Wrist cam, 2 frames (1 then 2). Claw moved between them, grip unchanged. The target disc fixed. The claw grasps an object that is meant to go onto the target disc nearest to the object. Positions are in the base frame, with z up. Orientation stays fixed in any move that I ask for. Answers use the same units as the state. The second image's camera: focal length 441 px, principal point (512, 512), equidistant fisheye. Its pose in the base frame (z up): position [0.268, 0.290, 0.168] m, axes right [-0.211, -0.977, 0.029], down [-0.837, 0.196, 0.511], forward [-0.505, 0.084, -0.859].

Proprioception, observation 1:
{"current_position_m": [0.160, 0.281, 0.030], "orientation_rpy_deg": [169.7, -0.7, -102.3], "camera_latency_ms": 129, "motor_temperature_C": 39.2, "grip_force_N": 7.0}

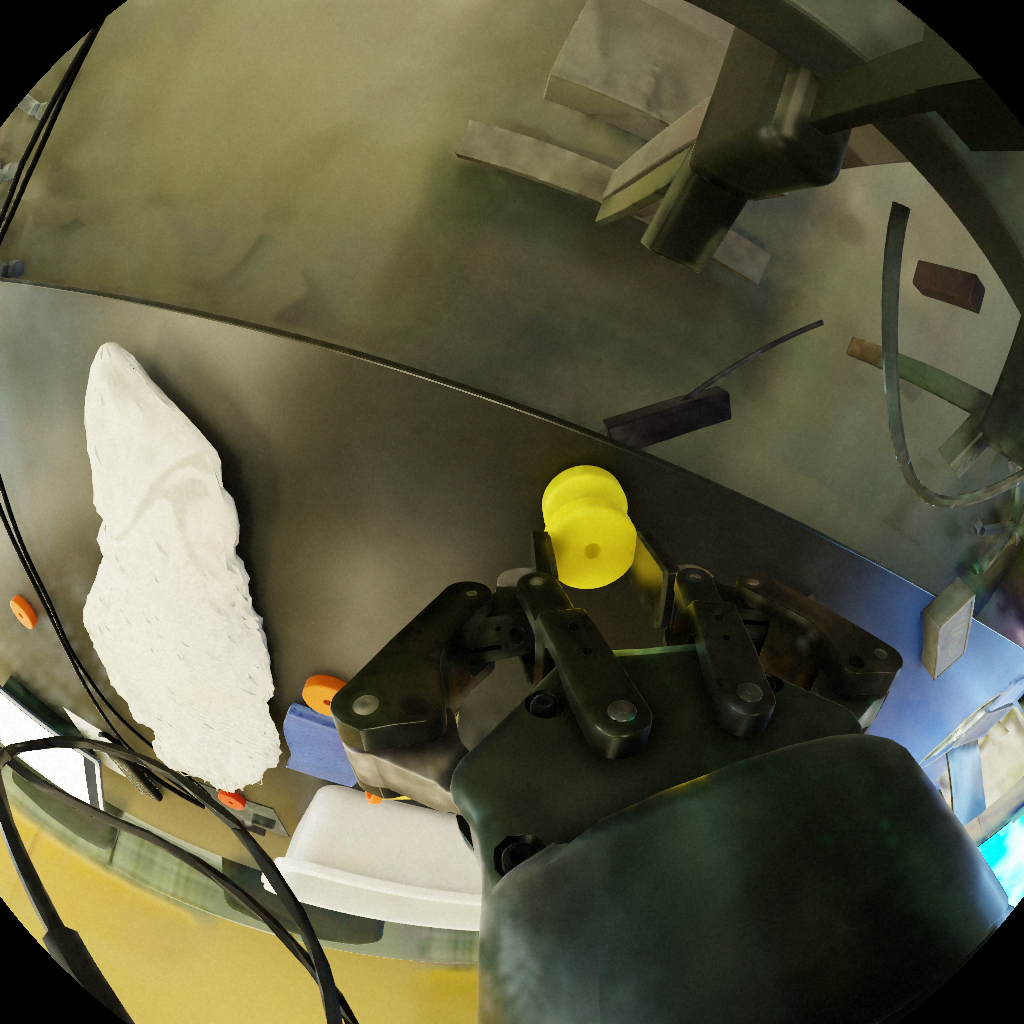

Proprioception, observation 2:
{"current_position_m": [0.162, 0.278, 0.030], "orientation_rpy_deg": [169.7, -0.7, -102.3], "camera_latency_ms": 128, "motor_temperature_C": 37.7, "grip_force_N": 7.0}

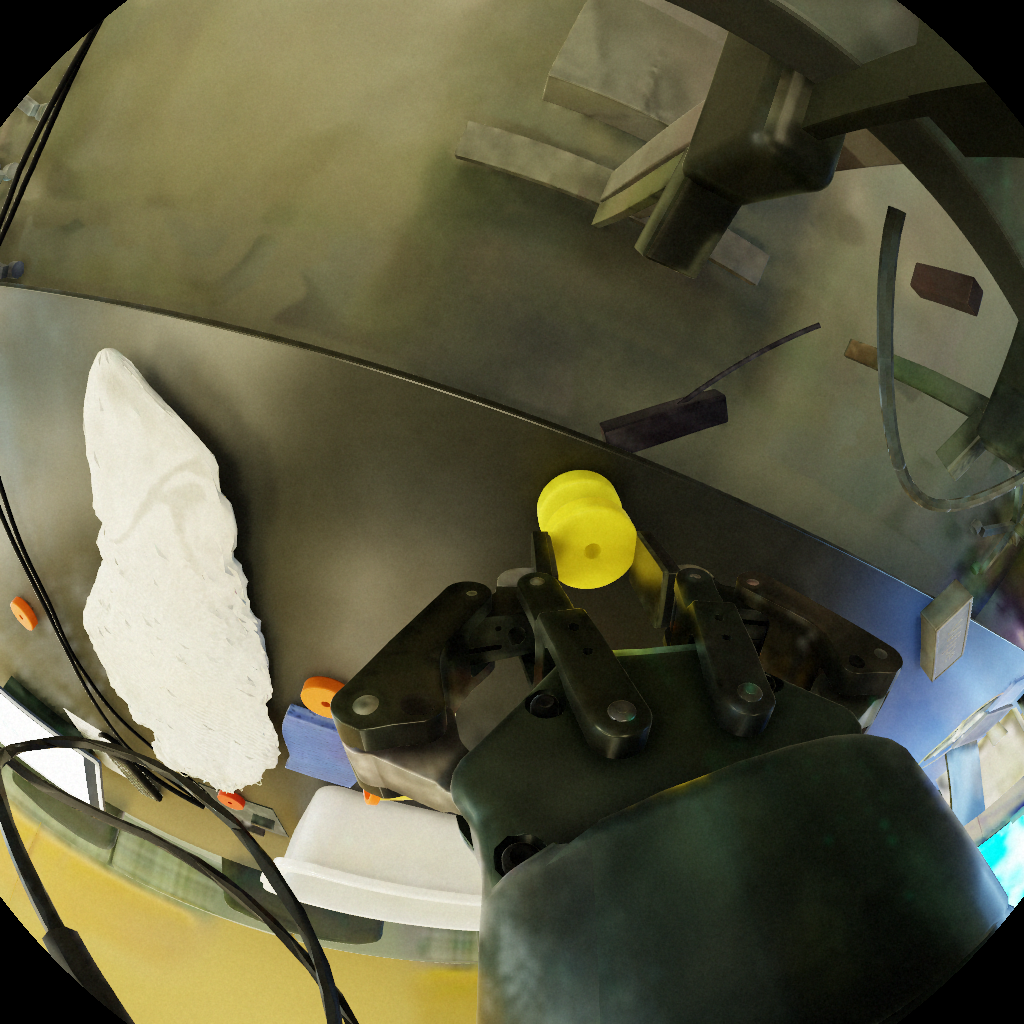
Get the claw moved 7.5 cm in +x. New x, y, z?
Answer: [0.237, 0.278, 0.030]
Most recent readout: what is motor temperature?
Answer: 37.7 C
